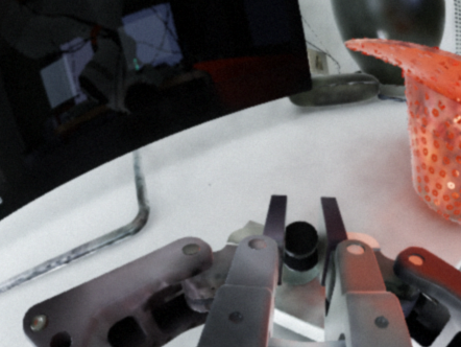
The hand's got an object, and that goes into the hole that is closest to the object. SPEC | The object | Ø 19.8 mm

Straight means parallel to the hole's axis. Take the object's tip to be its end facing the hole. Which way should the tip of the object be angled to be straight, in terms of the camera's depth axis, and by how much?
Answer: Toward the camera, 19°
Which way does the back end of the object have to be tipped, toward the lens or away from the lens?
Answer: Away from the lens
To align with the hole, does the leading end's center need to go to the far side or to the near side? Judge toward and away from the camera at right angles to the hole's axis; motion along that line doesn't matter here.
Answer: Near side
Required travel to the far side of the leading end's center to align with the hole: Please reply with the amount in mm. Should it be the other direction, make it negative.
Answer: -3.9
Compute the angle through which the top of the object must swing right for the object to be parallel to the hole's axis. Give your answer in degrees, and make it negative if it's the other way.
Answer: 0
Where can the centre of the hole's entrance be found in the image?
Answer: x=297, y=265
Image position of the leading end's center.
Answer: x=301, y=254
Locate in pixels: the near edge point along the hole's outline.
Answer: x=299, y=284
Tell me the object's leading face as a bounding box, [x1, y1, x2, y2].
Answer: [281, 236, 320, 272]
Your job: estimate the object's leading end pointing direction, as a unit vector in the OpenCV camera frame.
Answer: [0.15, 0.59, 0.79]
